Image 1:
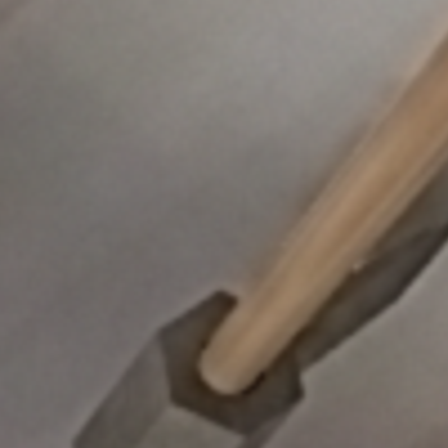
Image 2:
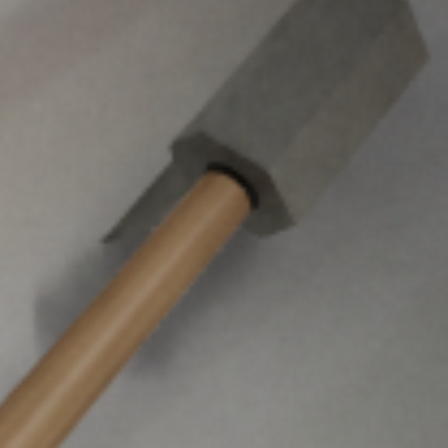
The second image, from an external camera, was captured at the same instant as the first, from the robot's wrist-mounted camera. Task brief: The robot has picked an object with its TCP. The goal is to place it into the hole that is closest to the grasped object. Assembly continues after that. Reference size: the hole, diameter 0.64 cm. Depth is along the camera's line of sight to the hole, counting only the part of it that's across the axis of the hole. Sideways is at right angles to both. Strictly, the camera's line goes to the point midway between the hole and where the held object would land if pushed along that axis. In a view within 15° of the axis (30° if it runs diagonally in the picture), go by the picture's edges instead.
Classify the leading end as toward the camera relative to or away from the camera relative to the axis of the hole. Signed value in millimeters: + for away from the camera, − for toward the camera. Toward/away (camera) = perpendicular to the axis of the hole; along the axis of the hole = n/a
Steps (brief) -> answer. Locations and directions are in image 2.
Image 2: leading end at [228, 191], hole at [232, 186]
Image 1: leading end at [227, 366], hole at [232, 362]
Let g be the gap along the axis, d the offset away from image 2's camera, and s the offset to the right in image 2
s ≈ 0.0 mm
In image 2 it looks 0.5 mm out along the axis: 0.9 g + 0.44 d = 0.5
In image 1 it looks -0.6 mm out along the axis: 0.54 g + 0.84 d + 0.05 s = -0.6
Solving: g = 1.3 mm, d = -1.6 mm
So: -1.6
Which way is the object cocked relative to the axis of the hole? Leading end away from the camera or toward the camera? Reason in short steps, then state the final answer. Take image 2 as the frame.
Leading end at [228, 191]
20 mm back along its center line: [102, 340]
If it were straight, that would be at [100, 345]
The difference has a component of 4.9 px toward the camera
At about 3.61 px/mm, that's 4.9 / 3.61 = 1.4 mm
Its back end leans asin(1.4 / 20) = 4° that way, so its leading end points away from the camera
So: away
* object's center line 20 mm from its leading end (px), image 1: [298, 280]
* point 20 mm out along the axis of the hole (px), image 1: [310, 265]
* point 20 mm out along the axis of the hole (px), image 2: [106, 338]
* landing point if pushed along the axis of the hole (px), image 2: [236, 181]
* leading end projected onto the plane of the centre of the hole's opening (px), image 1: [222, 373]
